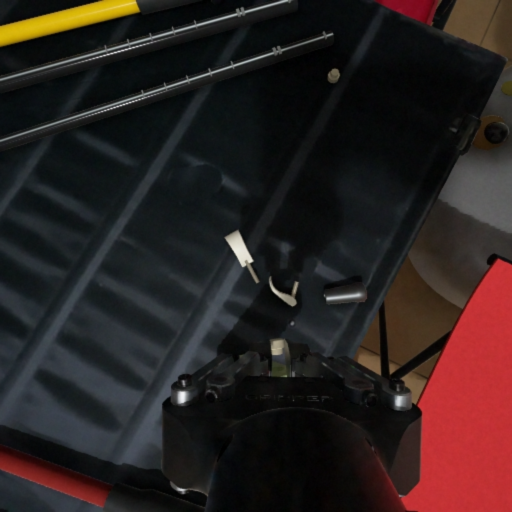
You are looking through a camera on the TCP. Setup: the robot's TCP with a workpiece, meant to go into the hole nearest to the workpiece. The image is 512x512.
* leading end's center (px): (277, 353)
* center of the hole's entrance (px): (275, 369)
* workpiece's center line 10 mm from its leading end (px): (275, 339)
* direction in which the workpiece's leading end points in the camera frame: [0.11, 0.98, -0.15]
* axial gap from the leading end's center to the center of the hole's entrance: 12.3 mm
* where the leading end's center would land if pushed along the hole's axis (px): (279, 371)
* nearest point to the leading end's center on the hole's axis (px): (273, 352)
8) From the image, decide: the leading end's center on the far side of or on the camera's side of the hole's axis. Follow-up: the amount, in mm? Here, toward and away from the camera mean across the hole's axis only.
Hard to tell from this view: somewhere between 13.0 mm to the camera's side and 0.0 mm. A closer look or another angle would help.
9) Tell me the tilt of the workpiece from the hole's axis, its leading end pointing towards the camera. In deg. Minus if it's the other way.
2
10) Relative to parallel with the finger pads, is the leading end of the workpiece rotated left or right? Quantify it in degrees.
7° right
